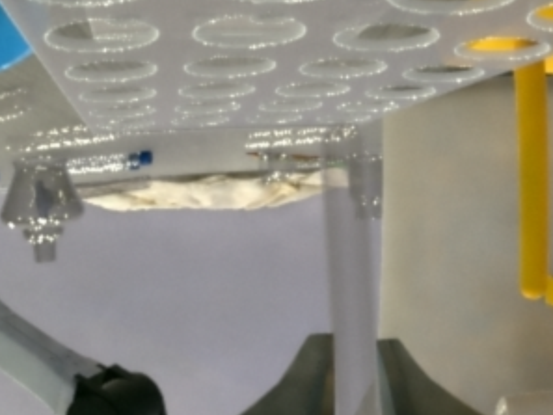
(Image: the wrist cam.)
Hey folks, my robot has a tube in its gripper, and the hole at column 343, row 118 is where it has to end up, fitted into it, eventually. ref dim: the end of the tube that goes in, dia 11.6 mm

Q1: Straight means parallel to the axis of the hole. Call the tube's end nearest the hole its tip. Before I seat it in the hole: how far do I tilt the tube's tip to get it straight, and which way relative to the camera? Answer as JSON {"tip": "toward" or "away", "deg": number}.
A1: {"tip": "toward", "deg": 6}
